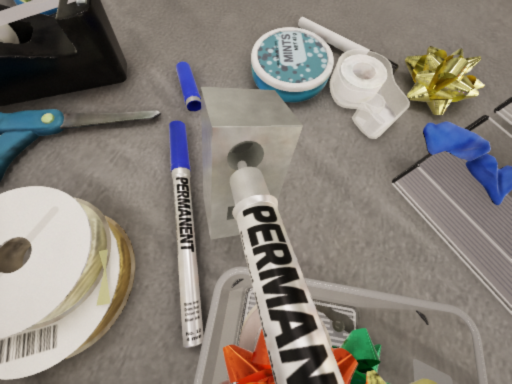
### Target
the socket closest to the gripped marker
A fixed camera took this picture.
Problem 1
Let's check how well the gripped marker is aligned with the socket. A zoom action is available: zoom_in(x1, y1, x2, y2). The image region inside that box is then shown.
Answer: zoom_in(160, 100, 320, 260)
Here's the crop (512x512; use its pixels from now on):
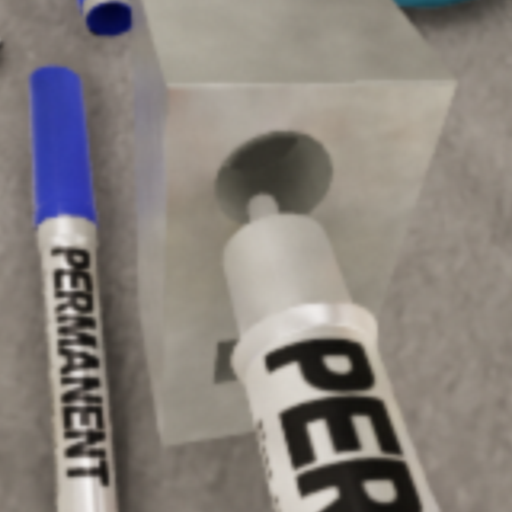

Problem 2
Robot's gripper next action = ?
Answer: Swing the gripped marker's rear end 2° right and 3° to the near side, pivoting on its leading end. Shift the gripped marker 2 mm right and 1 mm to the far side. Then slide it straight in.
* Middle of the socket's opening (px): [274, 182]
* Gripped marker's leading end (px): [259, 198]
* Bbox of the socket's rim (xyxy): [214, 130, 332, 229]
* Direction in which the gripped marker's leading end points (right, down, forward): [-0.25, -0.76, 0.60]
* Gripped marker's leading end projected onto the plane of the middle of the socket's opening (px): [253, 182]
